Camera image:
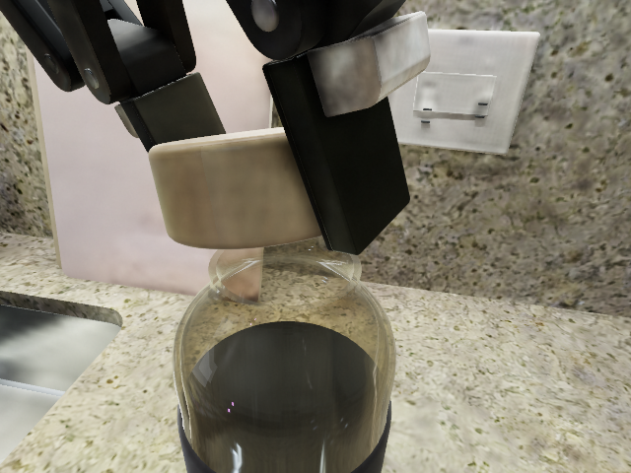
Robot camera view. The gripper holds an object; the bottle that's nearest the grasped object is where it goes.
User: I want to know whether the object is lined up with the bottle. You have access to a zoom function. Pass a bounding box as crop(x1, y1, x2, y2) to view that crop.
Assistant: crop(90, 40, 440, 390)
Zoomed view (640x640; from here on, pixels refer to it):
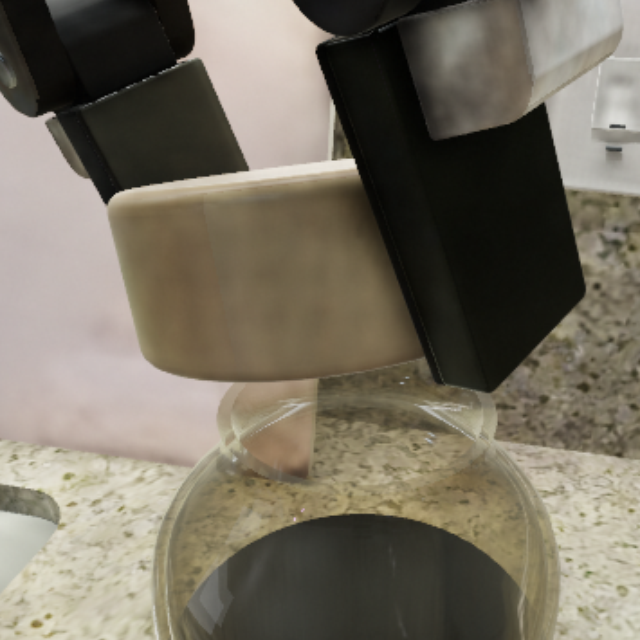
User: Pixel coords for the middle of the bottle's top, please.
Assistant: (359, 405)
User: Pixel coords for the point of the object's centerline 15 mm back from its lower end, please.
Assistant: (317, 215)
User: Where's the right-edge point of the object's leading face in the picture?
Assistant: (512, 302)
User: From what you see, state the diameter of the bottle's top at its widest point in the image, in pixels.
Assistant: 283
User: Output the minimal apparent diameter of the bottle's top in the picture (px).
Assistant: 154
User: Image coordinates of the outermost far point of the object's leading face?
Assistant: (339, 289)
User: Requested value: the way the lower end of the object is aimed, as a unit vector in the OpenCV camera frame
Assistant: [0.11, 0.95, 0.30]
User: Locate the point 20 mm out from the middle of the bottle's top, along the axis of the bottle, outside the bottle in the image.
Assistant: (359, 280)
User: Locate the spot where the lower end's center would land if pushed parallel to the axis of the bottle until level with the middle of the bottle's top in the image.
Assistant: (335, 410)
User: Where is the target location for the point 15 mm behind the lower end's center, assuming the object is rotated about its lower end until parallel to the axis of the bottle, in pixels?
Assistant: (331, 220)
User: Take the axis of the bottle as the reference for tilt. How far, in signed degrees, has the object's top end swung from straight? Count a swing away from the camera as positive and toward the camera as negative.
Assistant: +12°
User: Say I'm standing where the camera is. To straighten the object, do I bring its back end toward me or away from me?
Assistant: Toward
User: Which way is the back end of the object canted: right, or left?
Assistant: It's canted left.
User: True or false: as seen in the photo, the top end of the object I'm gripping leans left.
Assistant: True
